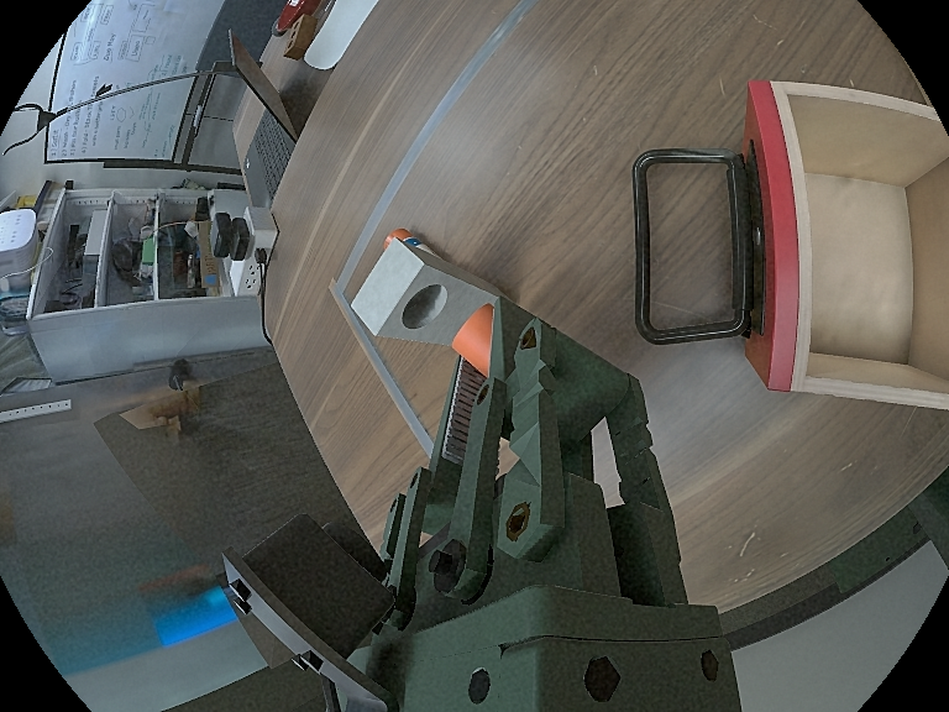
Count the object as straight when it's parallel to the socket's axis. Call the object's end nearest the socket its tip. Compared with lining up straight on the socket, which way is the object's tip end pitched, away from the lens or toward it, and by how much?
Toward the lens, 14°
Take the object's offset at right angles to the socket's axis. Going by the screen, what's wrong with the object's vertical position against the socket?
It's high
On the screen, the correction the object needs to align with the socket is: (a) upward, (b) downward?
(b) downward
